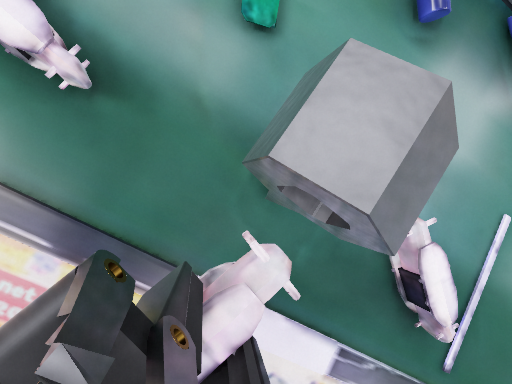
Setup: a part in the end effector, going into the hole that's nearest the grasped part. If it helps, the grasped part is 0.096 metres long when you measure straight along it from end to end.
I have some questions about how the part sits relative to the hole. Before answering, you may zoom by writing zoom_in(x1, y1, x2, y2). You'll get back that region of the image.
zoom_in(140, 134, 390, 384)
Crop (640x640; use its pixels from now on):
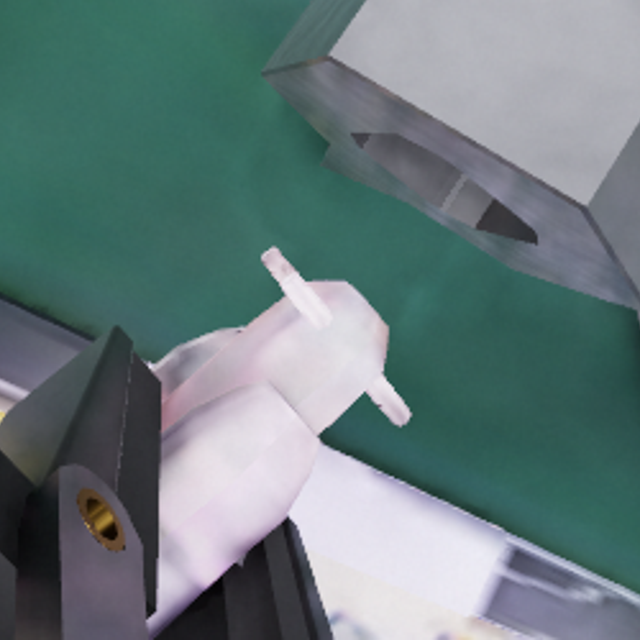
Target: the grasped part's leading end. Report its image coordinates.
[366, 303]
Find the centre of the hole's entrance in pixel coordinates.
[439, 186]
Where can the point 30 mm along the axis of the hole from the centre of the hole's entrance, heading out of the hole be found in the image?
[343, 332]
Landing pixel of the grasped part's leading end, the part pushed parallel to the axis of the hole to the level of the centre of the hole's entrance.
[442, 187]
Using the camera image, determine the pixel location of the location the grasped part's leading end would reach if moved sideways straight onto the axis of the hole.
[363, 302]
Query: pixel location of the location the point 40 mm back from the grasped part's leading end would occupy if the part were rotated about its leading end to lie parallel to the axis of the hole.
[229, 512]
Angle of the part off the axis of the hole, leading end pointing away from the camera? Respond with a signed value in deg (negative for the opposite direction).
1
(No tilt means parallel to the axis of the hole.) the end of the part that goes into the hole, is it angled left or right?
right
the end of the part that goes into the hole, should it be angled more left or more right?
left
